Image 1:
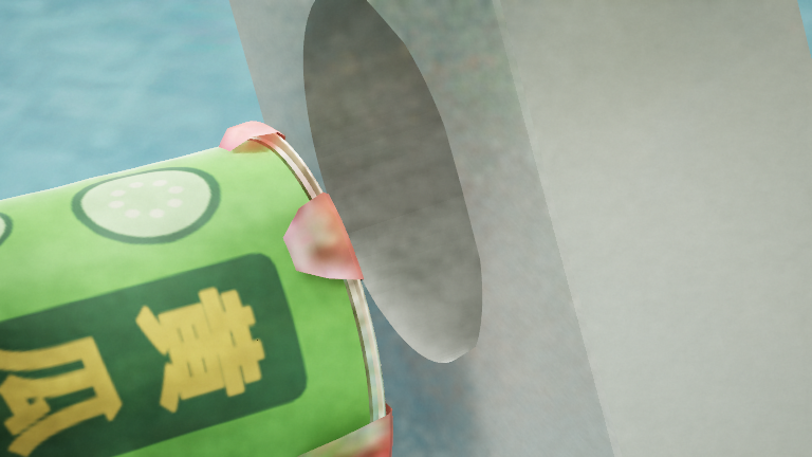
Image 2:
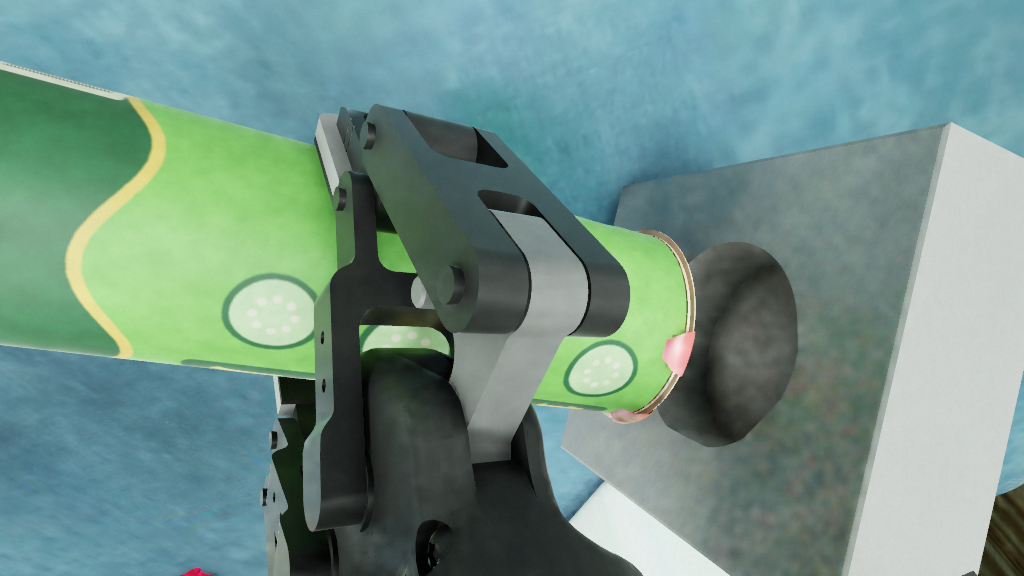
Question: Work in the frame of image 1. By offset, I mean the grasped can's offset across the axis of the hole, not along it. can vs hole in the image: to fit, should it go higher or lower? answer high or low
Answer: high
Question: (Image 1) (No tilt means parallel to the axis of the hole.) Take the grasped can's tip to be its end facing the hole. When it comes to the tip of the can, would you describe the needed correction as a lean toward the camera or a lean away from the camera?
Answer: Toward
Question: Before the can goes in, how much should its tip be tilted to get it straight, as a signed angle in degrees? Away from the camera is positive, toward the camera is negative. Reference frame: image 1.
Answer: -3°
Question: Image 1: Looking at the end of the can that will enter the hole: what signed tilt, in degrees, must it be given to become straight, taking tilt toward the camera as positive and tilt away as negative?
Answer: 3°
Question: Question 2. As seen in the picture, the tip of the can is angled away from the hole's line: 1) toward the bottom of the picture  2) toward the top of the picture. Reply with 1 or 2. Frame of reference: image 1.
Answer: 1
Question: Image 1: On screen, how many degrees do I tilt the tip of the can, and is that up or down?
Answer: 3°, up
